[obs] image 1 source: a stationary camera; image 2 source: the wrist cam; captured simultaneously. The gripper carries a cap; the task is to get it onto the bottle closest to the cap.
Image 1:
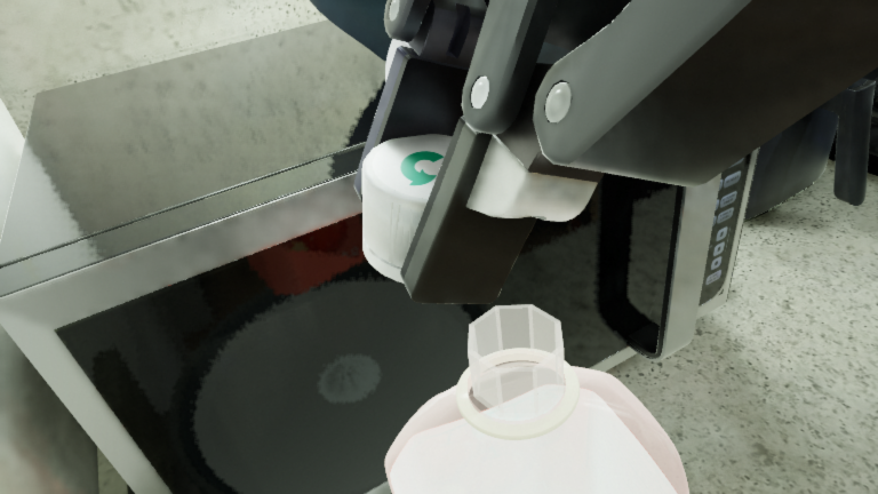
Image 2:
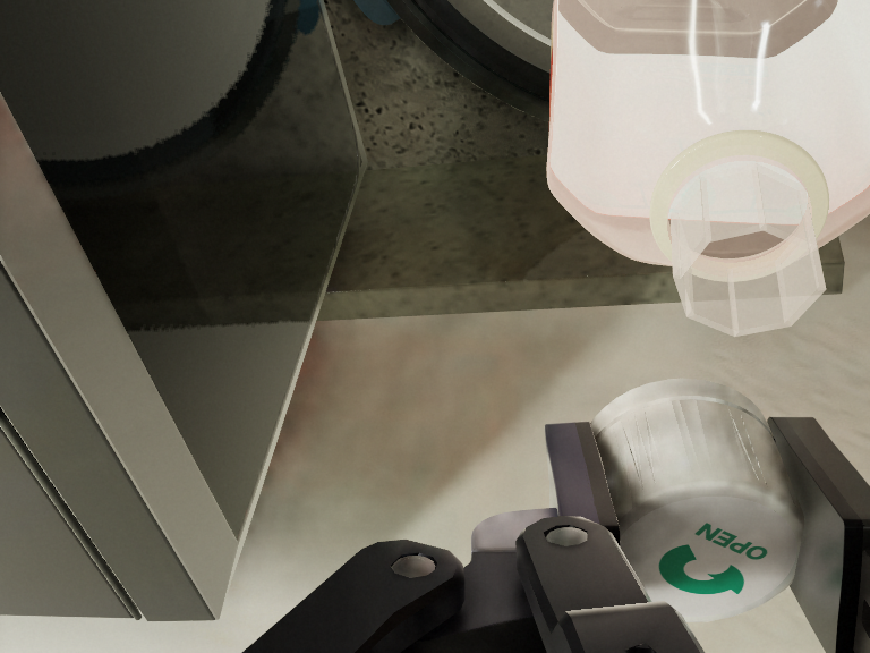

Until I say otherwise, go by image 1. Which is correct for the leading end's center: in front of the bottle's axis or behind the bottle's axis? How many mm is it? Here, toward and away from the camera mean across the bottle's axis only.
behind, 7 mm

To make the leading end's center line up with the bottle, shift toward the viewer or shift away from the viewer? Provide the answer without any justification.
toward

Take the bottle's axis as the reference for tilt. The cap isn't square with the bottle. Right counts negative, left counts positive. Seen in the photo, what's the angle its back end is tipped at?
-9°

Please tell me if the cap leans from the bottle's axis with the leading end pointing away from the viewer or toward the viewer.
away

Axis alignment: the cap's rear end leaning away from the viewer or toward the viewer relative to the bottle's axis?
toward
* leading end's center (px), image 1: (430,246)
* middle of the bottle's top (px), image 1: (514,336)
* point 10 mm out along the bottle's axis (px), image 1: (512,306)
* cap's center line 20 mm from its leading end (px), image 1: (433,175)
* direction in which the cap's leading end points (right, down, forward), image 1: [-0.04, 0.77, 0.64]
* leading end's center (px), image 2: (672,451)
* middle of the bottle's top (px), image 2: (749,283)
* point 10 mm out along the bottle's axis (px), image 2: (754,323)
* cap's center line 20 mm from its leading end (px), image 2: (694,543)
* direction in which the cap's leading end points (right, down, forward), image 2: [0.02, -0.58, 0.81]
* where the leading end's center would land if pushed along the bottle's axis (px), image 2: (668,341)
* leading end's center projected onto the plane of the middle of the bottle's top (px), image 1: (443,326)
